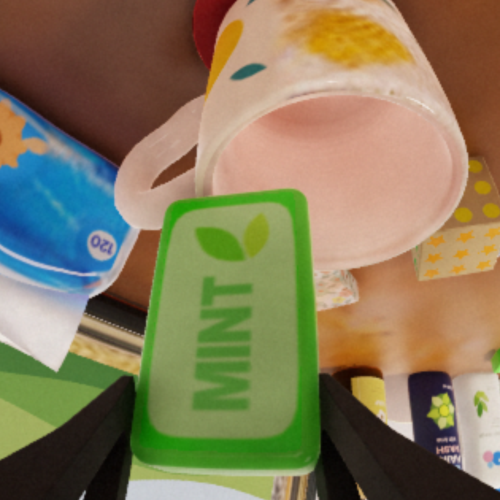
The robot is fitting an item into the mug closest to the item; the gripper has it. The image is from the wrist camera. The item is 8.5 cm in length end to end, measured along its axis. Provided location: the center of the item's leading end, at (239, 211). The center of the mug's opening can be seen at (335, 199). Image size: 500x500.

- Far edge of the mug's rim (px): (328, 267)
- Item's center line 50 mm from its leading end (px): (233, 350)
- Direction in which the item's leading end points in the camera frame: [0.04, -0.80, 0.60]
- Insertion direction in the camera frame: [0.05, -0.79, 0.61]
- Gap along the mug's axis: 0.9 mm
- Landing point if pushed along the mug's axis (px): (240, 209)
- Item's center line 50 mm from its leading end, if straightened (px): (232, 349)
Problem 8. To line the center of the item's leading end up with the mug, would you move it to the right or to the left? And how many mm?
Right, 32.3 mm
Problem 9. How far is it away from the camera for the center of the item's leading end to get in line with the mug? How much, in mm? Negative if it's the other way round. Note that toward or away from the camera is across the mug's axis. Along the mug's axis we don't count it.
-3.5
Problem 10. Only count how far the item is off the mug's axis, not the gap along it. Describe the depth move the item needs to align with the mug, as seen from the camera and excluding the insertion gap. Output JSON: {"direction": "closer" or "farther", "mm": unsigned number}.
{"direction": "closer", "mm": 3.5}
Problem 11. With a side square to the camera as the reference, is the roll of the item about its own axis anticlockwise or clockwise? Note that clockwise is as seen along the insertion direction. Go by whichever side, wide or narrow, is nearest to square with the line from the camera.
Anticlockwise
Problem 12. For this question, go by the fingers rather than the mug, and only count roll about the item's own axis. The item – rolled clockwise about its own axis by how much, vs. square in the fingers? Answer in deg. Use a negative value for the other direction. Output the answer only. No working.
-14
